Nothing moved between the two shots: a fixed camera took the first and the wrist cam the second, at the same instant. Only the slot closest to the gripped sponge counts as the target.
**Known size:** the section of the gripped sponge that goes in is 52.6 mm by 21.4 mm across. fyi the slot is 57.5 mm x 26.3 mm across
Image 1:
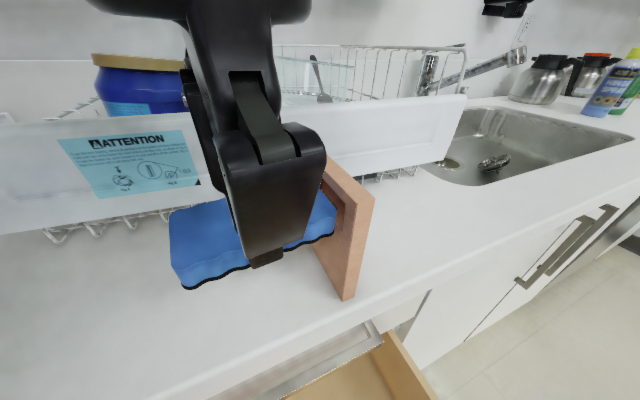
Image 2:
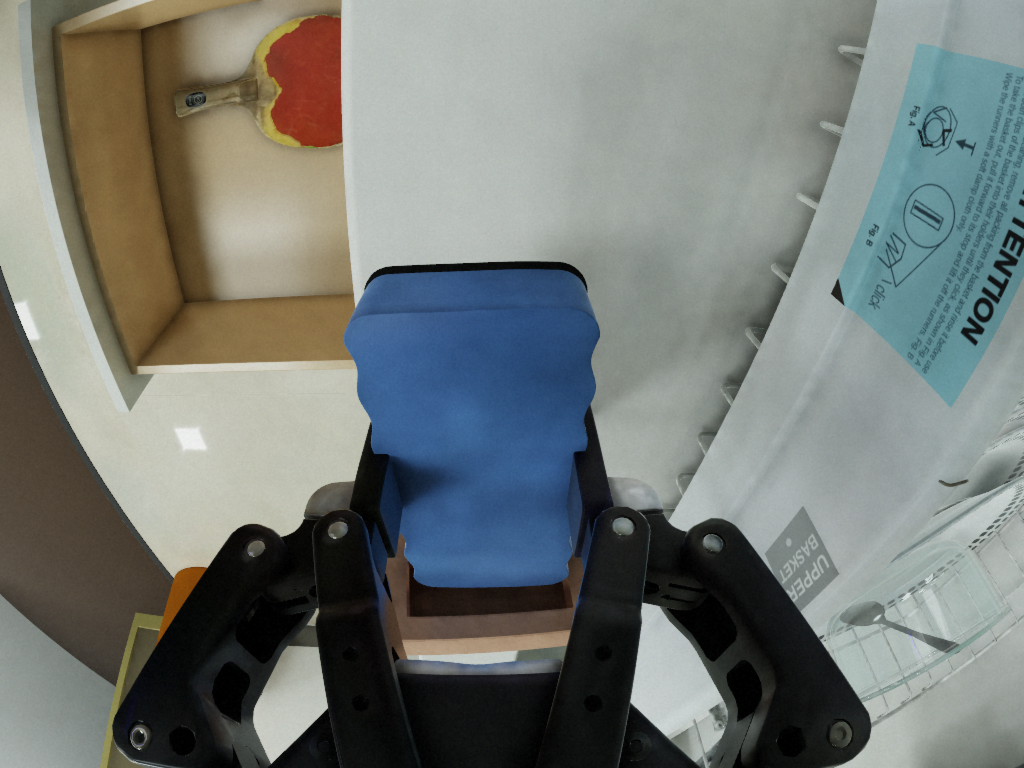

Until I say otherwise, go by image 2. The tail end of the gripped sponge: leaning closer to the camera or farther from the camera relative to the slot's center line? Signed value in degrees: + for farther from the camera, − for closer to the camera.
0
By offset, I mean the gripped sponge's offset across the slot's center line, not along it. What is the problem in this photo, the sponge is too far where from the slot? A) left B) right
B
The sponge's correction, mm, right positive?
-1.2 mm
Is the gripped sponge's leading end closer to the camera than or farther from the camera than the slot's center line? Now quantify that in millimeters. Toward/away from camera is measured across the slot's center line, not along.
farther, 7.0 mm
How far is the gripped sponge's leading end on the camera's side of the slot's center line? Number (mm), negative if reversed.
-7.0
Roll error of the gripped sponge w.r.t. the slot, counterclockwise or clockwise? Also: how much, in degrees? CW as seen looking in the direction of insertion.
clockwise, 5°
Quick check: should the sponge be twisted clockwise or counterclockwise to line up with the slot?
counterclockwise
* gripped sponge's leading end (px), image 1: (322,202)
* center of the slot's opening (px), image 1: (326,197)
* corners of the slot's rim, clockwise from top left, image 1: (312,166), (345,203), (342,232), (312,192)
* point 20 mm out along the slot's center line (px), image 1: (303,202)
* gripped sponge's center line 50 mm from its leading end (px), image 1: (263,221)
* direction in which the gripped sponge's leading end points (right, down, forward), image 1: [0.87, -0.27, 0.40]
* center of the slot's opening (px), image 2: (488,581)
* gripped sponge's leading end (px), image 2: (492,561)
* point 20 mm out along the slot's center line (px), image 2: (489,551)
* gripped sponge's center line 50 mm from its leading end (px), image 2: (484,468)
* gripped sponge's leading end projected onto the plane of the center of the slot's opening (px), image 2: (492,565)
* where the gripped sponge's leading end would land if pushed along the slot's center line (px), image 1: (324,202)
